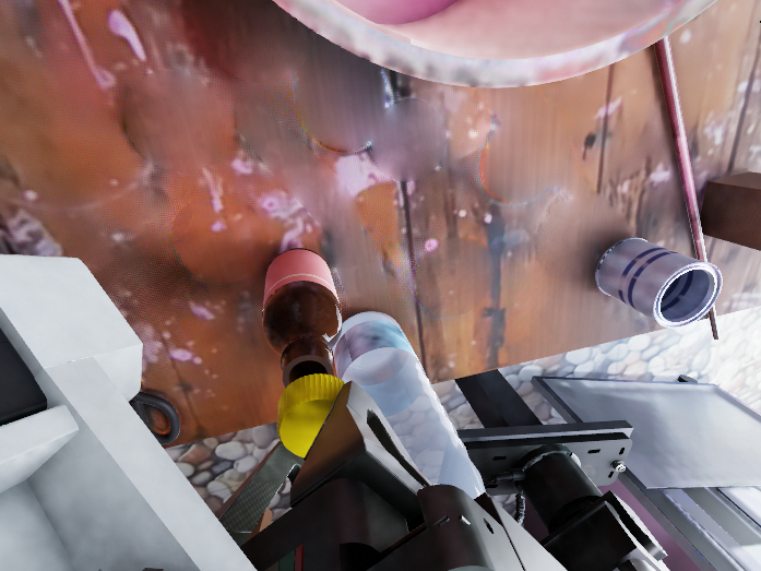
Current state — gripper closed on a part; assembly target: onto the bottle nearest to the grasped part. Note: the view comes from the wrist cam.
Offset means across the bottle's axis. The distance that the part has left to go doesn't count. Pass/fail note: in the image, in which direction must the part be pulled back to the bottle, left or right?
Left
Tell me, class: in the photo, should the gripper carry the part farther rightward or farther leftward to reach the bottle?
It should carry it farther leftward.
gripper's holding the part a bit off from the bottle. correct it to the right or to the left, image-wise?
to the left
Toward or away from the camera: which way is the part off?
Toward the camera
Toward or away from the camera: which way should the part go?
Away from the camera
